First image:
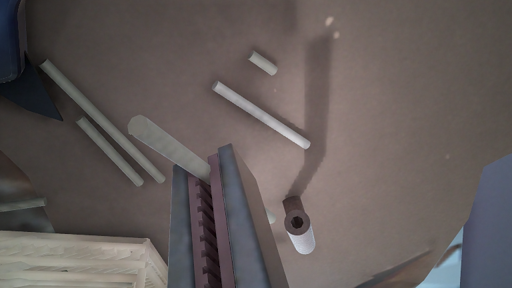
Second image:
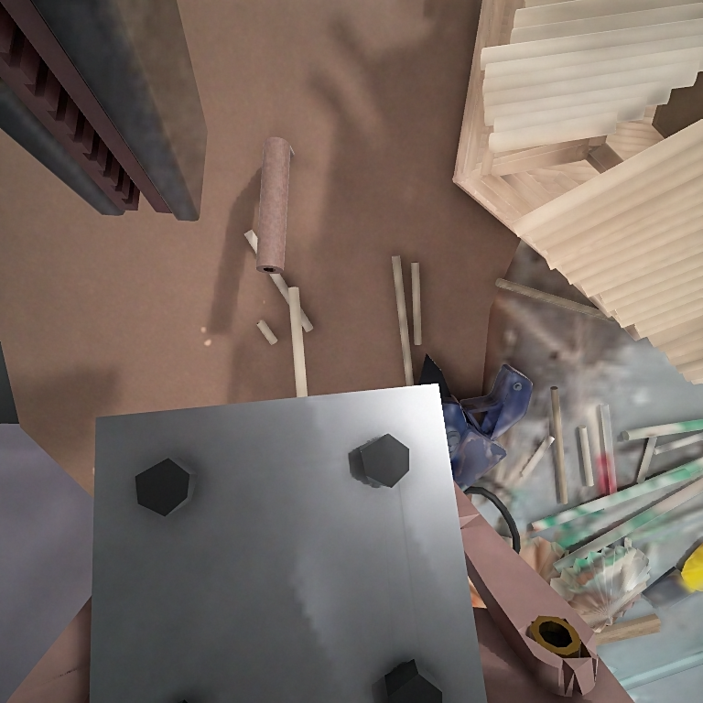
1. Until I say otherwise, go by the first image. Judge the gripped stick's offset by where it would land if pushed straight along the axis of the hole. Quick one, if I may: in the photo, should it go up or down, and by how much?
Down, 0.7 mm
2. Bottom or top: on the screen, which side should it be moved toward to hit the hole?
bottom
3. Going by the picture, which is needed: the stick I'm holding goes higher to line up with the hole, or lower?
lower
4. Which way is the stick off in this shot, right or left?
It's off to the left.
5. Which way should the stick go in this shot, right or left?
It should go right.
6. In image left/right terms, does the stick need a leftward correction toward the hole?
No
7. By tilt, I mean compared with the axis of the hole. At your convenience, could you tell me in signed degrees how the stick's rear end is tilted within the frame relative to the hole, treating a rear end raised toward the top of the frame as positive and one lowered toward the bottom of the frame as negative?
-2.2°
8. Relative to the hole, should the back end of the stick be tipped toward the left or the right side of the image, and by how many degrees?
Toward the right side, 7.0 degrees
